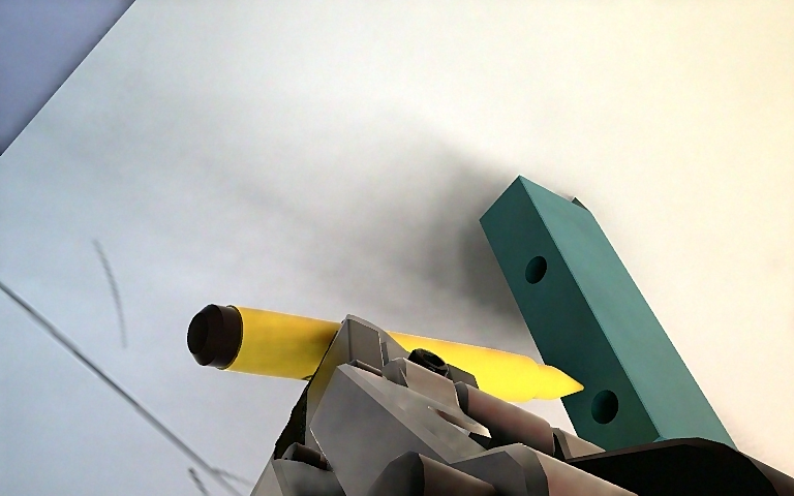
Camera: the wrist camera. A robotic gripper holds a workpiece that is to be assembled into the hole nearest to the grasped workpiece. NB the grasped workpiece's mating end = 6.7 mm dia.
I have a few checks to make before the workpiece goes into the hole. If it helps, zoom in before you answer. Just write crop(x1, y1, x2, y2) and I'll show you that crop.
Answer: crop(480, 300, 650, 470)
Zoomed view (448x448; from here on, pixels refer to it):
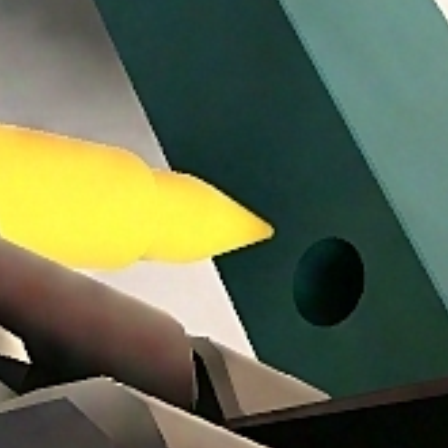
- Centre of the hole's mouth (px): (327, 281)
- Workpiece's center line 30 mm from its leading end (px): (46, 200)
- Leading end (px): (270, 231)
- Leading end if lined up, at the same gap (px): (309, 275)

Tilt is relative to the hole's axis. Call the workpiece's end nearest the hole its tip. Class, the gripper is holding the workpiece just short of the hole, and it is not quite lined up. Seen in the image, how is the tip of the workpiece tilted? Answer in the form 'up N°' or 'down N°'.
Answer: up 7°

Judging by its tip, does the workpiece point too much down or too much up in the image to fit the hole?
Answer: up
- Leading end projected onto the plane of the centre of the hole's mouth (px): (288, 238)
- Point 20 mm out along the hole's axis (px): (167, 227)

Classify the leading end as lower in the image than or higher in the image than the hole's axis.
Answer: Higher

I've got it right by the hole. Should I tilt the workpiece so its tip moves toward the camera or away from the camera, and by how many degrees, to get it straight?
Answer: Tip toward the camera, 8°

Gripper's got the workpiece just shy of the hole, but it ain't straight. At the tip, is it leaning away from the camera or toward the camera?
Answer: Away
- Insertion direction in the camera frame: [0.78, 0.32, 0.53]
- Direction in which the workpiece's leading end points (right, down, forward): [0.74, 0.19, 0.65]

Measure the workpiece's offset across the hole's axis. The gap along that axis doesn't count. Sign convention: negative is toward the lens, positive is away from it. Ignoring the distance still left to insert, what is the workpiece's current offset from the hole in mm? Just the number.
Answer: 5.7

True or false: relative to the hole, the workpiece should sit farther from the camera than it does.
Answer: False
